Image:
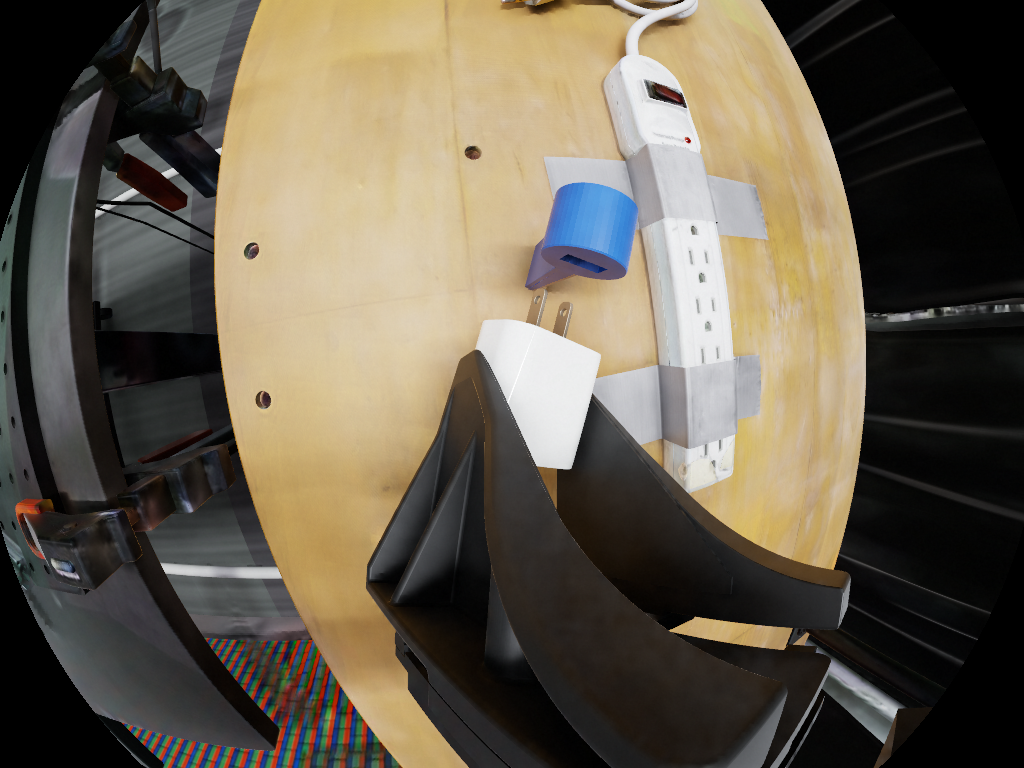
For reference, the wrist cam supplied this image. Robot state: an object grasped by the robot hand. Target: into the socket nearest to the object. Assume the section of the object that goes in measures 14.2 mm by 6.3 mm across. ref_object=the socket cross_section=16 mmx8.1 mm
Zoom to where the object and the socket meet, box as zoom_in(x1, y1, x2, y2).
zoom_in(410, 180, 680, 450)
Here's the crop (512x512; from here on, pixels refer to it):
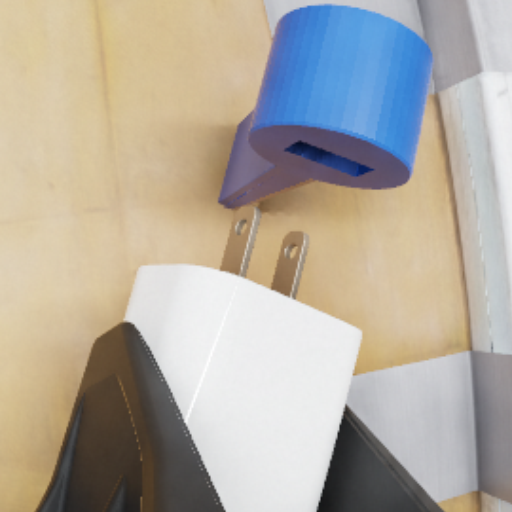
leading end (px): (274, 219)
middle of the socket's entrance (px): (328, 159)
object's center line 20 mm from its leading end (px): (248, 321)
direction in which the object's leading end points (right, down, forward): [0.26, -0.97, 0.02]
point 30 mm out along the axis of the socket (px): (292, 310)
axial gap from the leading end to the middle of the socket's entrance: 14.1 mm
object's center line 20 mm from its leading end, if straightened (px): (249, 322)
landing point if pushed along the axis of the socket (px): (291, 151)
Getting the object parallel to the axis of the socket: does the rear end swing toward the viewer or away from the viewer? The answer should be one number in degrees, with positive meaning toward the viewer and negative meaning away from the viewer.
-4
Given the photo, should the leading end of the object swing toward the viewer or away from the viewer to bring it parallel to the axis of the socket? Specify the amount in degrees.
4 deg toward
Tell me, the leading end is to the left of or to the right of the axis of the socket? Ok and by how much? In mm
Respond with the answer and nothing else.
7.2 mm left
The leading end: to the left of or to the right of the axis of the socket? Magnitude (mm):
7.2 mm left
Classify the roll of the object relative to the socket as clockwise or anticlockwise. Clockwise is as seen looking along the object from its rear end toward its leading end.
clockwise
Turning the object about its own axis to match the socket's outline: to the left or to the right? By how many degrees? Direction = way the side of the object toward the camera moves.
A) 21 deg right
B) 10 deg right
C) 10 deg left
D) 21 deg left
D
